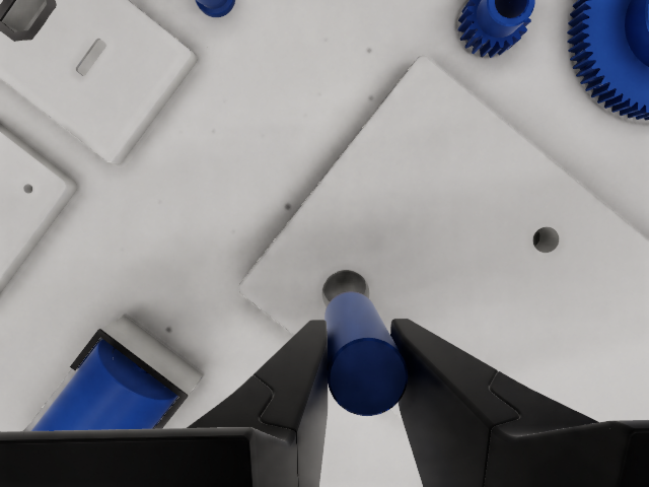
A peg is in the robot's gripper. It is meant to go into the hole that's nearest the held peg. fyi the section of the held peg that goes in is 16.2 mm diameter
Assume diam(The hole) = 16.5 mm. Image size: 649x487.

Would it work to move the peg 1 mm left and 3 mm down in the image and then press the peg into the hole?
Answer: Not yet. That move goes the wrong way. Shift the peg 1 mm left and 3 mm up in the image. Then push it straight in.
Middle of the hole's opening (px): (345, 293)
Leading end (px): (350, 316)
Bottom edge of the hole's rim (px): (345, 316)
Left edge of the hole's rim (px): (322, 293)
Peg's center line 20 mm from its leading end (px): (355, 334)
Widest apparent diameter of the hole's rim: 47 px
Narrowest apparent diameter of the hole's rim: 46 px
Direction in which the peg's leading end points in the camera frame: [-0.01, -0.08, 1.00]
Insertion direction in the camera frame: [0.01, -0.09, 1.00]
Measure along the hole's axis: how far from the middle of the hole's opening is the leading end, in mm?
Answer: Unclear when looking along the axis: about 10 to 27 mm. A side view would help.
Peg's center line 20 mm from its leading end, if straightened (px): (354, 335)
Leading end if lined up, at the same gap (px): (348, 307)
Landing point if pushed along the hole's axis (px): (347, 301)
